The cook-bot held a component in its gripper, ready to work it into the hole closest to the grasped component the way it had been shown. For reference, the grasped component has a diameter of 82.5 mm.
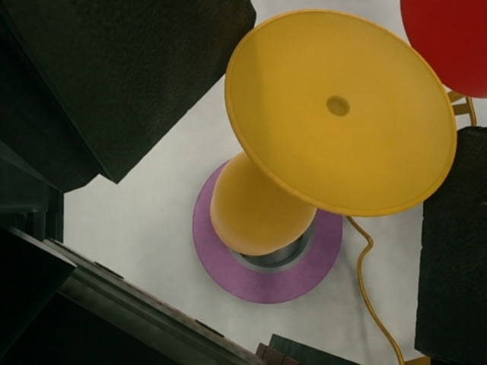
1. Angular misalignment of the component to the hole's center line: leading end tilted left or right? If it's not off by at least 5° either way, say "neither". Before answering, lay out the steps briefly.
Leading end at [254, 210]
50 mm back along its center line: [265, 196]
If it were straight, that would be at [263, 208]
The difference has a component of 2.6 px right
At about 1.32 px/mm, that's 2.6 / 1.32 = 2.0 mm
Its back end leans asin(2.0 / 50) = 2° that way, so its leading end points left
So: neither

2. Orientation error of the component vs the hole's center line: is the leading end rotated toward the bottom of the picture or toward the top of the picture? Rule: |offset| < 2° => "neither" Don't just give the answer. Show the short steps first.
Leading end at [254, 210]
50 mm back along its center line: [265, 196]
If it were straight, that would be at [263, 208]
The difference has a component of 12.9 px toward the top of the picture
At about 1.34 px/mm, that's 12.9 / 1.34 = 9.6 mm
Its back end leans asin(9.6 / 50) = 11° that way, so its leading end points toward the bottom of the picture
So: Down

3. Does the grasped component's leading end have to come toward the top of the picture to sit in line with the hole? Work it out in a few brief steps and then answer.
Leading end at [254, 210], hole at [269, 223]
Gap along the axis ≈ 8.6 mm
Pushed straight in, it lands at [253, 210]
Its miss has a component of 13.5 px toward the top of the picture
Scale that way ≈ 1.03 px/mm
Offset = 13.5 / 1.03 = 13.1 mm
So: No
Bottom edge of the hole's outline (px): [270, 267]
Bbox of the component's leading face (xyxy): [210, 169, 296, 255]
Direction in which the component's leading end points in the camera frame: [-0.13, 0.32, 0.94]
